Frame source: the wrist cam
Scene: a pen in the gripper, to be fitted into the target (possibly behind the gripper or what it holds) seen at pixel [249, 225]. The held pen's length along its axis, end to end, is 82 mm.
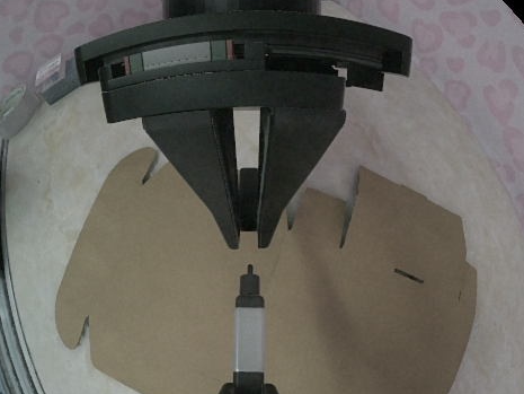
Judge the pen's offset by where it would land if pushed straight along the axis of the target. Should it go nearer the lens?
No
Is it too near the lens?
Yes
